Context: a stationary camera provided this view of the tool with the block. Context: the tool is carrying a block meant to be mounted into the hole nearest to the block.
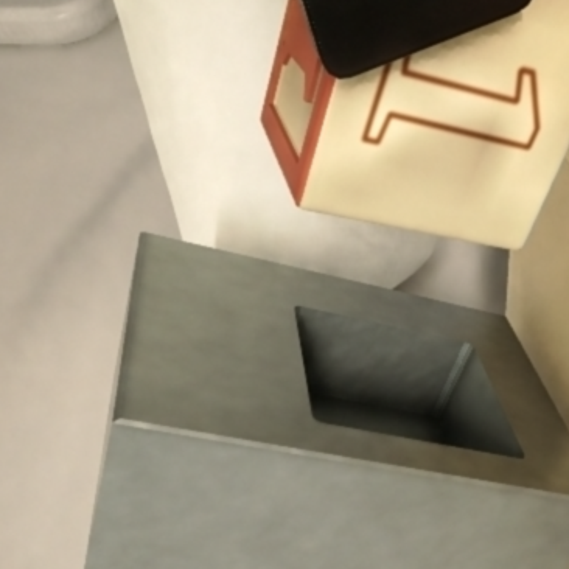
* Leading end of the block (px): [383, 185]
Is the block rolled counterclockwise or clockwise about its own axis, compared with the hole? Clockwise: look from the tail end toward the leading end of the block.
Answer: Counterclockwise
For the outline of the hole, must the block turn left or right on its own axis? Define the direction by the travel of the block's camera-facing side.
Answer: Left
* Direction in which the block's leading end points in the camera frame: [-0.27, 0.77, 0.58]
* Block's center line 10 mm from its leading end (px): [407, 109]
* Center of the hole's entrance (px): [403, 377]
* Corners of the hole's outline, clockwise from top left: [293, 304], [472, 343], [526, 459], [312, 421]
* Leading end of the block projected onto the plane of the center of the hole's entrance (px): [311, 391]
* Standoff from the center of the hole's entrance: 34.1 mm
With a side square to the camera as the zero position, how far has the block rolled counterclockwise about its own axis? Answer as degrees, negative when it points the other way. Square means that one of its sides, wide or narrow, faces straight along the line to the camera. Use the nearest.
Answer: 21.2
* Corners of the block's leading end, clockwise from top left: [257, 122], [450, 165], [524, 255], [293, 211]
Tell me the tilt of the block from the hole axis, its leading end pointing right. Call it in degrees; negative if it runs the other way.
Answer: 1.3
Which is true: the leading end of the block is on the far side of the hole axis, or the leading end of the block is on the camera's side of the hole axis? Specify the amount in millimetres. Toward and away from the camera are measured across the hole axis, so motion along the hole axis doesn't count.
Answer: 15.0 mm to the camera's side
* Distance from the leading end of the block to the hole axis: 20.0 mm
